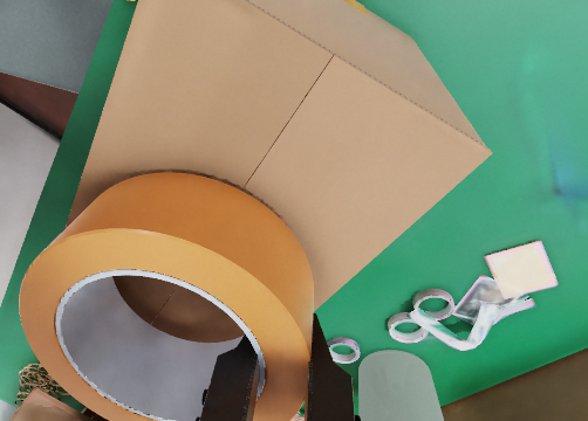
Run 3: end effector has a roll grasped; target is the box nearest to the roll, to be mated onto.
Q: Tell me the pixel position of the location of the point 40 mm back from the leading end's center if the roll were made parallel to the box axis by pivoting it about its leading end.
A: (159, 358)

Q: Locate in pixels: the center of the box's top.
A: (189, 267)

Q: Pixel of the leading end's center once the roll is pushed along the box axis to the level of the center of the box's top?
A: (193, 270)

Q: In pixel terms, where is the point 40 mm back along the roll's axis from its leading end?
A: (158, 352)

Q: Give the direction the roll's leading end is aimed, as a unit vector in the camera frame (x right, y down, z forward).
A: [0.22, -0.50, 0.84]

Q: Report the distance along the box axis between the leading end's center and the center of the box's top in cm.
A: 0.8 cm

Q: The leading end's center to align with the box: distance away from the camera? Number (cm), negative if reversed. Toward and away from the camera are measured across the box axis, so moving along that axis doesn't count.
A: -0.1

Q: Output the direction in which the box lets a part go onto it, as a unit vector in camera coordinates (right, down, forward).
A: [0.21, -0.58, 0.79]

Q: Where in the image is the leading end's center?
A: (188, 282)

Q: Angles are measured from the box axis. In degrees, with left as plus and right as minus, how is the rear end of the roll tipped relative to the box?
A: +2°

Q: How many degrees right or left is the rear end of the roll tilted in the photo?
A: 2° left.

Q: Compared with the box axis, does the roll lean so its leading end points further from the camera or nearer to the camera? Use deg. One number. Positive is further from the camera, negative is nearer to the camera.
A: 5

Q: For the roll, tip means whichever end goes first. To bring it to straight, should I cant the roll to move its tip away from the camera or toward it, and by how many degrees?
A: Tip toward the camera, 5°

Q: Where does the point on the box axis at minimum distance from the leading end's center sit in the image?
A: (184, 280)
